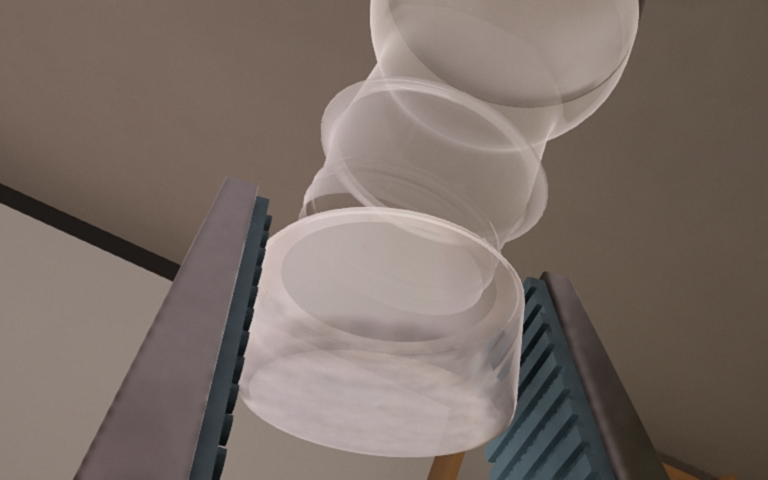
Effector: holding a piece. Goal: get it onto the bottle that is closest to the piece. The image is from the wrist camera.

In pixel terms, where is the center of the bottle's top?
[394, 244]
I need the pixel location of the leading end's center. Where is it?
[387, 289]
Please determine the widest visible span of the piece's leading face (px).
271 px
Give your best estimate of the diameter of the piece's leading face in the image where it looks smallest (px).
147 px
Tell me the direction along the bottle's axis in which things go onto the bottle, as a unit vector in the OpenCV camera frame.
[0.37, -0.78, 0.50]
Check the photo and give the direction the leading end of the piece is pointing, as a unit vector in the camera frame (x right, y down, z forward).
[0.11, -0.80, 0.60]
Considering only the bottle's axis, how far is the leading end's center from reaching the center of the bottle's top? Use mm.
8 mm
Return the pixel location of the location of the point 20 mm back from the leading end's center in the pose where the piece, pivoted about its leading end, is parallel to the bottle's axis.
[336, 403]
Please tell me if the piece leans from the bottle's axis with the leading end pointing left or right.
left
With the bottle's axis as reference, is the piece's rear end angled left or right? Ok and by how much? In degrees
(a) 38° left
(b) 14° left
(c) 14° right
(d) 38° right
c
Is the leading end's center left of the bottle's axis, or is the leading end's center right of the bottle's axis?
right
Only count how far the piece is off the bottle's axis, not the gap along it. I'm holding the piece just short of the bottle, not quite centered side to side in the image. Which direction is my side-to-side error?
Rightward.
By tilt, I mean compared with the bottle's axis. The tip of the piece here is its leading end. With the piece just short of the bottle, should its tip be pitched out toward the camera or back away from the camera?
Out toward the camera
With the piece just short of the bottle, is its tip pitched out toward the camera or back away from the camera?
Back away from the camera
